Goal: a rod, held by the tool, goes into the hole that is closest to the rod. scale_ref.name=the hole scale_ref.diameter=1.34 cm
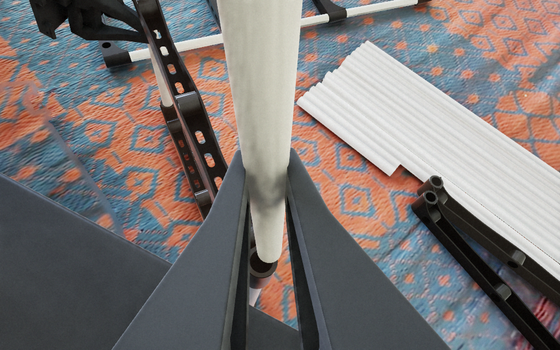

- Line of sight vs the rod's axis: 14°
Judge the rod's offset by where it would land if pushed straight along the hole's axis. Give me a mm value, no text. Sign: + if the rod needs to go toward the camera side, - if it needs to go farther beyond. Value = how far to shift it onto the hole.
3
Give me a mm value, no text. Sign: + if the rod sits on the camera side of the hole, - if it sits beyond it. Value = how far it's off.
-3
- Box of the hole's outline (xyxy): [249, 250, 272, 272]
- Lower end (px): [269, 250]
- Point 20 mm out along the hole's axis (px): [264, 251]
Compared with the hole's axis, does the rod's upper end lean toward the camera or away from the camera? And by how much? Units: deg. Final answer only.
Toward, 3°
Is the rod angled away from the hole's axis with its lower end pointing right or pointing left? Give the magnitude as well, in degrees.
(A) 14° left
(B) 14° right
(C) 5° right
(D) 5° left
C
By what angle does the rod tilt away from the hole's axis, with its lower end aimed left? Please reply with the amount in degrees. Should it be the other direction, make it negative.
-5
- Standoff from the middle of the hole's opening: 16 mm
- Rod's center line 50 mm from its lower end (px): [268, 220]
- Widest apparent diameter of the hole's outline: 23 px
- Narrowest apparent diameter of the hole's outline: 23 px
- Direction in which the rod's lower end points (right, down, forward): [-0.02, 0.45, 0.89]
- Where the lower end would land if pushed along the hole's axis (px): [266, 258]
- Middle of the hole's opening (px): [261, 261]
